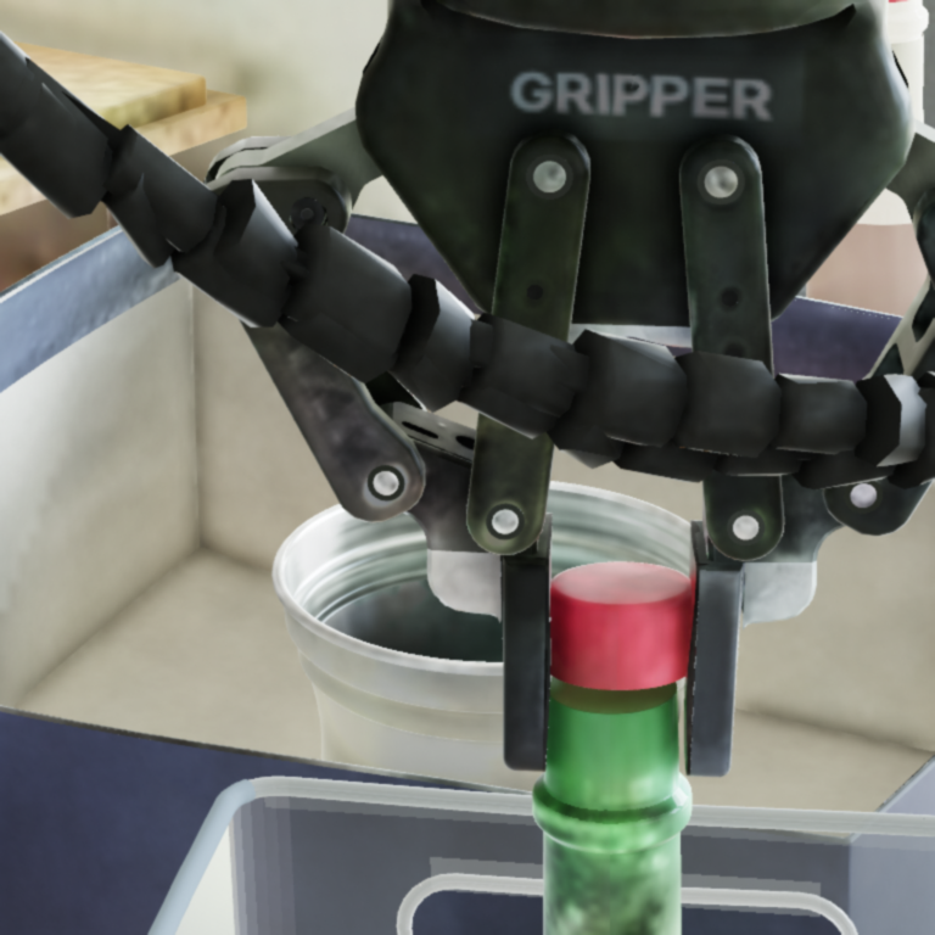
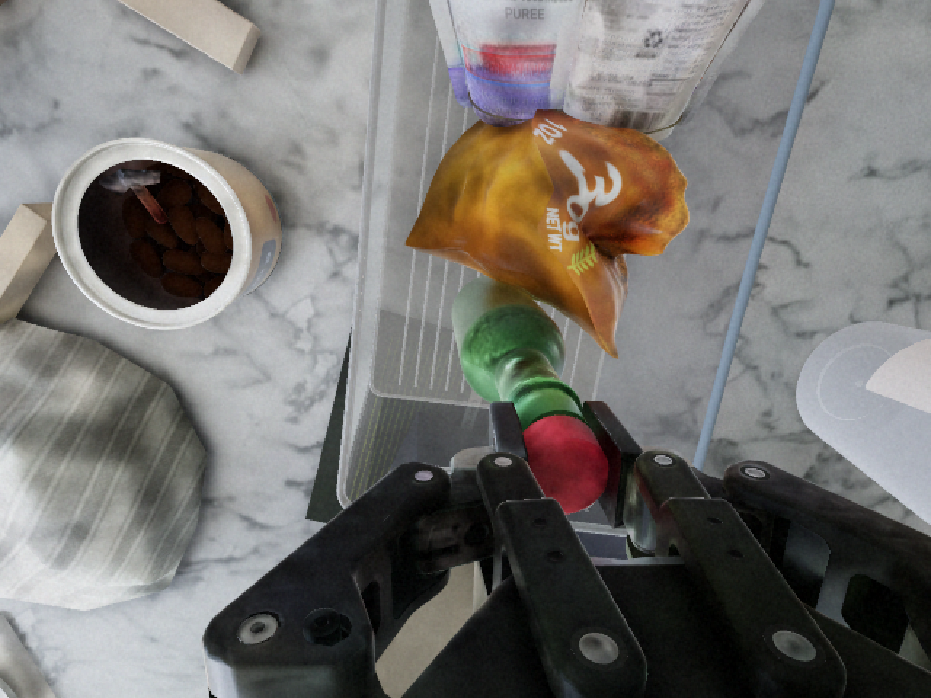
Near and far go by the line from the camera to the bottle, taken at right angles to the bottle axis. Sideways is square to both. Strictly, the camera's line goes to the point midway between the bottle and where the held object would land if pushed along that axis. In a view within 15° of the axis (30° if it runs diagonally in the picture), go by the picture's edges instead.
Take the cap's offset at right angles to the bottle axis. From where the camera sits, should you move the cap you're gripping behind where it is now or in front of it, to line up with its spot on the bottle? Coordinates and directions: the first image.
In front
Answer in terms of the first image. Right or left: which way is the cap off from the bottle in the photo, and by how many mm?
Right, 1 mm
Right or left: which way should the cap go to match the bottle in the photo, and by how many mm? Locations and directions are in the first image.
Left, 1 mm
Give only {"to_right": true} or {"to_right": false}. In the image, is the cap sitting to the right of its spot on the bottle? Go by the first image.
{"to_right": true}
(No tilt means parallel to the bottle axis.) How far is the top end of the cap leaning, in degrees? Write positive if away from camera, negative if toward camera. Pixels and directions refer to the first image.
+4°
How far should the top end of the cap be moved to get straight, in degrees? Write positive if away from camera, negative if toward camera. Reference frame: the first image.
-4°
